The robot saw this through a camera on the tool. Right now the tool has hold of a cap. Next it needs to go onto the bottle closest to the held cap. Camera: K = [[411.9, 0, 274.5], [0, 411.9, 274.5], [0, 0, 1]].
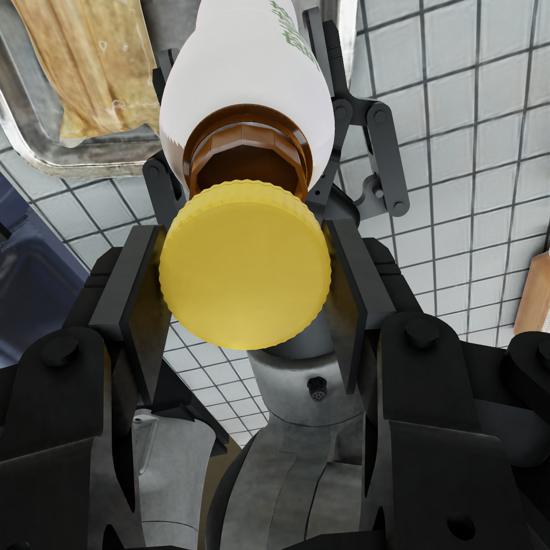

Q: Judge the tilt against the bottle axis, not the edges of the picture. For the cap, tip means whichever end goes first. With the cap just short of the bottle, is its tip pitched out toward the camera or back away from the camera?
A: Back away from the camera

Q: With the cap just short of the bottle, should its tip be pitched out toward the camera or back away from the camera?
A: Out toward the camera

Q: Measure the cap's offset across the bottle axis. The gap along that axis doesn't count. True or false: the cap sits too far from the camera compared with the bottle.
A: True

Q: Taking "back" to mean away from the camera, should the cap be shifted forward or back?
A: forward

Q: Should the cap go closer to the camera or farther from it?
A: Closer
